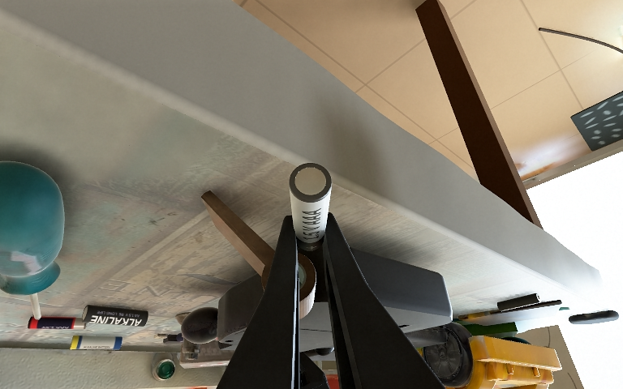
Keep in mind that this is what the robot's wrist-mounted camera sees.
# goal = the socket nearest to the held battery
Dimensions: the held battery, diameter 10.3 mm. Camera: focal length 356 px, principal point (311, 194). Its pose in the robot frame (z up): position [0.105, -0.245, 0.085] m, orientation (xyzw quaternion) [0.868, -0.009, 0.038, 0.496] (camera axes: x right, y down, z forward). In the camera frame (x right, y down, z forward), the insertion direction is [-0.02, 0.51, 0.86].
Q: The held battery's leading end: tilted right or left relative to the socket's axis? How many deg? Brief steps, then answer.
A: Leading end at (309, 238)
30 mm back along its center line: (310, 204)
If it were straight, that would be at (311, 194)
The difference has a component of 1.8 px left
At about 3.64 px/mm, that's 1.8 / 3.64 = 0.5 mm
Its tail end leans asin(0.5 / 30) = 1° that way, so its leading end points right
So: right, 1°
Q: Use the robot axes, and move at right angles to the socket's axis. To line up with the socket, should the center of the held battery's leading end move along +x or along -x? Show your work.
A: Move right ≈ -7.9 mm, along [1.00, 0.00, 0.03]
Move to the far side ≈ -7.0 mm, along [0.03, 0.00, -1.00]
x: -7.9 × 1.0 + -7.0 × 0.03 = -8.1 mm
So: -x
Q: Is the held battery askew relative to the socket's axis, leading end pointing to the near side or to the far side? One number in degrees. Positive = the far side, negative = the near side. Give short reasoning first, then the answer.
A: If it were straight, the held battery would be seen about 24° from end-on
It's seen about 18° from end-on
Its tail end leans 24 - 18 = 6° to the near side, so its leading end points to the far side
So: 6
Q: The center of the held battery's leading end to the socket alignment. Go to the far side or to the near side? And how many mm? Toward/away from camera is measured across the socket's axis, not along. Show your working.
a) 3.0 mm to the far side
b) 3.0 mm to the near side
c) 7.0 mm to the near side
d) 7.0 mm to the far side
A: Leading end at (309, 238), socket at (288, 276)
Gap along the axis ≈ 20.1 mm
Pushed straight in, it lands at (308, 258)
Its miss has a component of 17.3 px to the far side
Scale that way ≈ 2.46 px/mm
Offset = 17.3 / 2.46 = 7.0 mm
So: c
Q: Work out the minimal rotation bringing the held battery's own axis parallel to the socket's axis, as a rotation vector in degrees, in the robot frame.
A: [-6, 0, -1]
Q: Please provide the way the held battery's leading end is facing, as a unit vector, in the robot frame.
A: [0.02, -1.00, -0.10]
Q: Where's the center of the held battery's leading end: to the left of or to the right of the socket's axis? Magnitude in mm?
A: right, 7.9 mm
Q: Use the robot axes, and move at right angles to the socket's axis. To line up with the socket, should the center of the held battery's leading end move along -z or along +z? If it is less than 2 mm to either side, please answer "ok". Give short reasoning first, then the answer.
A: Move right ≈ -7.9 mm, along [1.00, 0.00, 0.03]
Move to the far side ≈ -7.0 mm, along [0.03, 0.00, -1.00]
z: -7.9 × 0.03 + -7.0 × -1.0 = 6.8 mm
So: +z
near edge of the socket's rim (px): (289, 291)
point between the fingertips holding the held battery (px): (308, 222)
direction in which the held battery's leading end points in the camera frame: [-0.01, 0.42, 0.91]
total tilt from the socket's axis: 6°
